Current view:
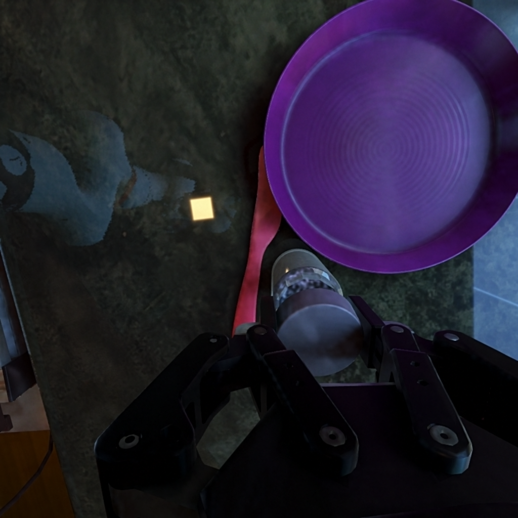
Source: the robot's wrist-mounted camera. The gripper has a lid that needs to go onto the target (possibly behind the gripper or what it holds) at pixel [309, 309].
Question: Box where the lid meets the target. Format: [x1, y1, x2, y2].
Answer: [240, 260, 380, 400]
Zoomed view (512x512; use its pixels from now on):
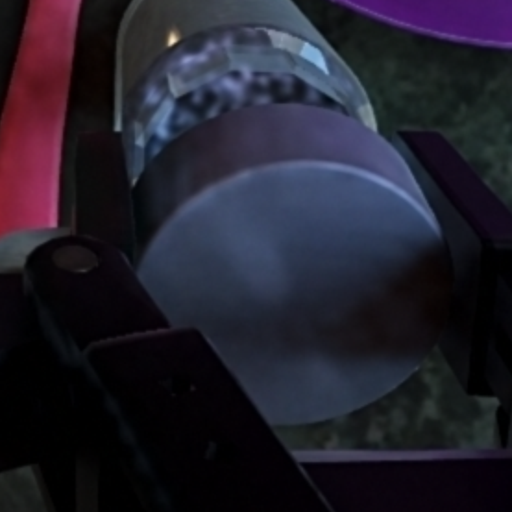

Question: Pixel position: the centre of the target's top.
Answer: [254, 181]

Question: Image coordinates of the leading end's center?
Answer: [269, 234]

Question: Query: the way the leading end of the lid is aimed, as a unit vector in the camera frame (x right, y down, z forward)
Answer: [-0.01, -0.40, 0.92]

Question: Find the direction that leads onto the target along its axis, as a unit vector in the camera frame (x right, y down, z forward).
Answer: [0.05, -0.17, 0.98]

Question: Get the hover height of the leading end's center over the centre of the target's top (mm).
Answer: 7.7

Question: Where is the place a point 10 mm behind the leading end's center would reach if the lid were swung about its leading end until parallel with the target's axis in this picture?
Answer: [279, 263]

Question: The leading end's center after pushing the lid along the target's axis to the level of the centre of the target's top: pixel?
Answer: [263, 214]

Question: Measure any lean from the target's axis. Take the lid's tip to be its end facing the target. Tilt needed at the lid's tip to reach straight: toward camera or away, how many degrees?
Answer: Away, 14°

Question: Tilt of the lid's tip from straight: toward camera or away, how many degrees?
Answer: Toward, 14°

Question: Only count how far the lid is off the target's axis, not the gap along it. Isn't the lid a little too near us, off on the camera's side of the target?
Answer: No
